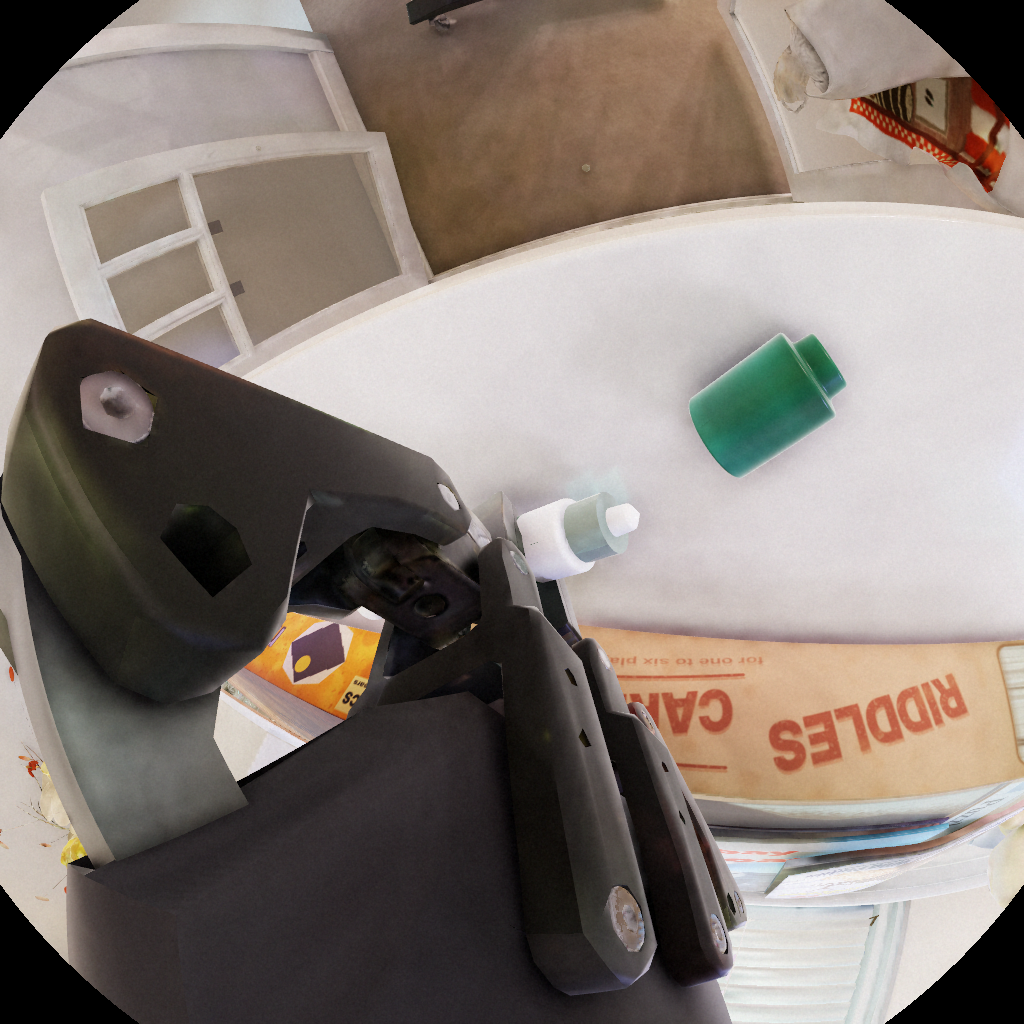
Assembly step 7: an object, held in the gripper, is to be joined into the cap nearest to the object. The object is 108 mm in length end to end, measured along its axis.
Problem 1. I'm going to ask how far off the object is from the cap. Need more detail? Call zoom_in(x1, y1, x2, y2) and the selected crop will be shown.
zoom_in(500, 230, 870, 600)
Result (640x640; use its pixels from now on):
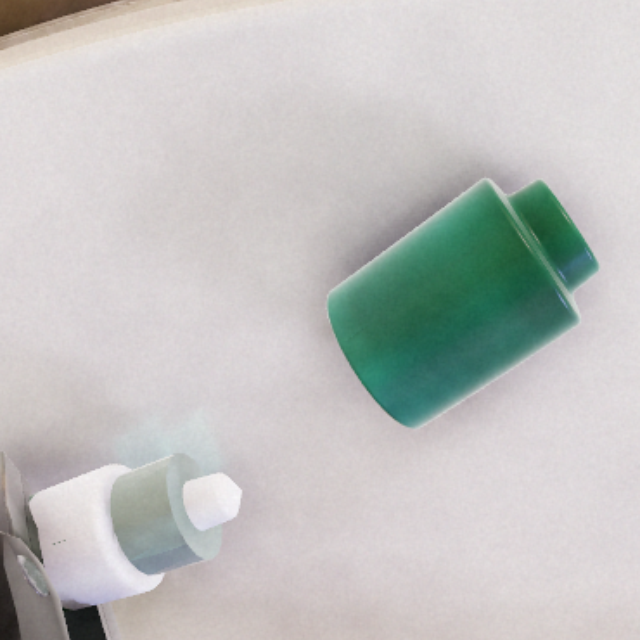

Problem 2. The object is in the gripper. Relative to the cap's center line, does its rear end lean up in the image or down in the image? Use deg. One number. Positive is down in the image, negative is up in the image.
-11.8

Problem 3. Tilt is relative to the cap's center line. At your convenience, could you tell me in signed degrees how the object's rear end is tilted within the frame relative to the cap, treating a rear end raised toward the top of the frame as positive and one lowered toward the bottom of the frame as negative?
+11.8°

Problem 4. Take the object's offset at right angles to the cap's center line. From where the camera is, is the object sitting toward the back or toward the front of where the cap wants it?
front

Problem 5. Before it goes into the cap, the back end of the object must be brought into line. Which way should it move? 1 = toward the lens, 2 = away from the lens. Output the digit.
2

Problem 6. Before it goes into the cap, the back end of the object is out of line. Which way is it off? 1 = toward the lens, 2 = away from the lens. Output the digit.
1

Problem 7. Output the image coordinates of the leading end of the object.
(241, 490)

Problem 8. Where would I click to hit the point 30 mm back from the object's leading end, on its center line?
(56, 550)

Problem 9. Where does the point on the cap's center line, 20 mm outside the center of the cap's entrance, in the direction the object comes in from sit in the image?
(250, 441)

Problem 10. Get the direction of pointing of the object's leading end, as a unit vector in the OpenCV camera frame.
[0.74, -0.29, -0.60]

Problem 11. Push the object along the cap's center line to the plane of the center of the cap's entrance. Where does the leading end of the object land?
(389, 399)

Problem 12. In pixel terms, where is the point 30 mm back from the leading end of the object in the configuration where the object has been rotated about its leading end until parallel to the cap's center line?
(93, 577)

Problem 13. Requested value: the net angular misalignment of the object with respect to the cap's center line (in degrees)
15.0°
